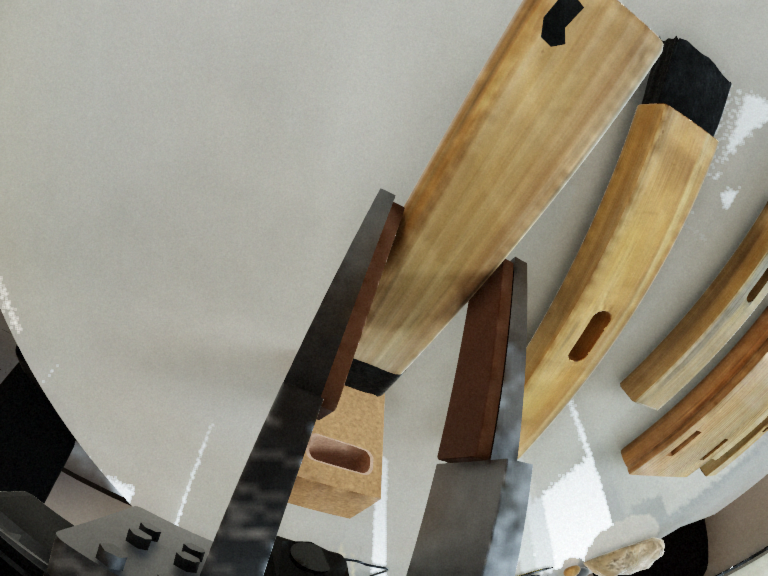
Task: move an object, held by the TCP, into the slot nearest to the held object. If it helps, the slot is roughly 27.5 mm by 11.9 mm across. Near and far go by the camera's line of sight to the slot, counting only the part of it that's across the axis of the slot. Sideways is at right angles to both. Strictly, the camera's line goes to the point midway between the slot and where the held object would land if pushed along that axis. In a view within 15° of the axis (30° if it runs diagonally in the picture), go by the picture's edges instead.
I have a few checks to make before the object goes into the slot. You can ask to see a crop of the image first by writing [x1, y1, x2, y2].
[160, 156, 580, 576]
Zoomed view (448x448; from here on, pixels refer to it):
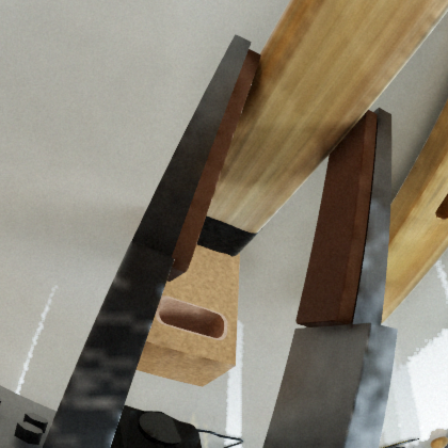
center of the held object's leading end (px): (204, 235)
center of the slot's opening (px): (192, 318)
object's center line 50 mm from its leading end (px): (270, 144)
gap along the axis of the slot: 0.0355 m
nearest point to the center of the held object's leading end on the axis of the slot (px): (233, 275)
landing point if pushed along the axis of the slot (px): (169, 283)
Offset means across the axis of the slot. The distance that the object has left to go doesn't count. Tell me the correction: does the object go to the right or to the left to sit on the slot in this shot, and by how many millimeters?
To the right, 16.2 millimeters
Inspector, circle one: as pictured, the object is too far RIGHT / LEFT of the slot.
Left
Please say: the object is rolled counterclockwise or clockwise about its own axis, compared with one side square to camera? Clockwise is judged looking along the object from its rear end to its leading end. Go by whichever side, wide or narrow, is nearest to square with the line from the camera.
counterclockwise
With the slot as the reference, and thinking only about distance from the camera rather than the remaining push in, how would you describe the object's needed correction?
Closer to the camera
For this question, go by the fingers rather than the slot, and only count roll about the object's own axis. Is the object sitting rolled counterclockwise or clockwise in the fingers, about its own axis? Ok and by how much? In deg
counterclockwise, 1 degree
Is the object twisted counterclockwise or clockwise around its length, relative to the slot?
clockwise
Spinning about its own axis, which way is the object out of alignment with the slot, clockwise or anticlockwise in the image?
It's out clockwise.
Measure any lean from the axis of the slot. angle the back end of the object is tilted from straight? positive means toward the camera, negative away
+11°
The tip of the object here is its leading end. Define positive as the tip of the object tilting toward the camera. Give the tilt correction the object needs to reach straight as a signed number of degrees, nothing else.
11
